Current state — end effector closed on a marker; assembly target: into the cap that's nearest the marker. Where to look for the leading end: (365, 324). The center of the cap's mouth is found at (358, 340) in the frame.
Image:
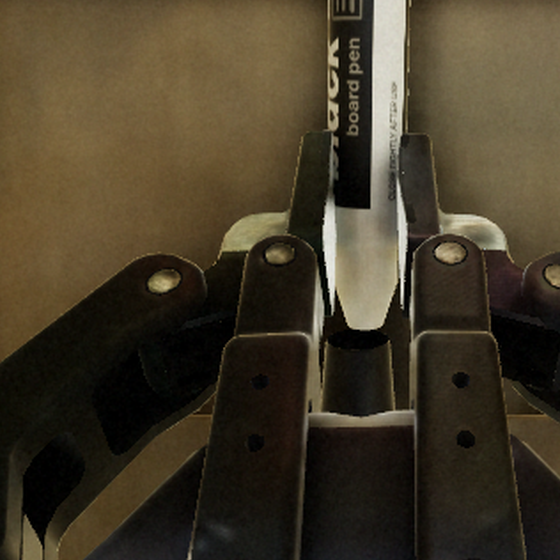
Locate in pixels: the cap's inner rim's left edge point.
(326, 341)
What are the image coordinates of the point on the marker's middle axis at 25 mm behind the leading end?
(366, 217)
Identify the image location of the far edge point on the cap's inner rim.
(358, 330)
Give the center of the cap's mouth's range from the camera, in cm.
17.8 cm
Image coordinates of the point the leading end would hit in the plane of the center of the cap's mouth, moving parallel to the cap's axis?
(365, 343)
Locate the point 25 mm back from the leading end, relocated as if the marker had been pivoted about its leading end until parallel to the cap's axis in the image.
(366, 217)
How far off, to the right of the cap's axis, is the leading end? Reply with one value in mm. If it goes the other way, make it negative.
1.7
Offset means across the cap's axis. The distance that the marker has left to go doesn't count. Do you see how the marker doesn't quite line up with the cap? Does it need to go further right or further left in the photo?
It needs to go further left.
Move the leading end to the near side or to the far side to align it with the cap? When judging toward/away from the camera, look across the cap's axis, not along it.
Far side
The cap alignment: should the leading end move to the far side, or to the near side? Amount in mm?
Far side, 2.4 mm
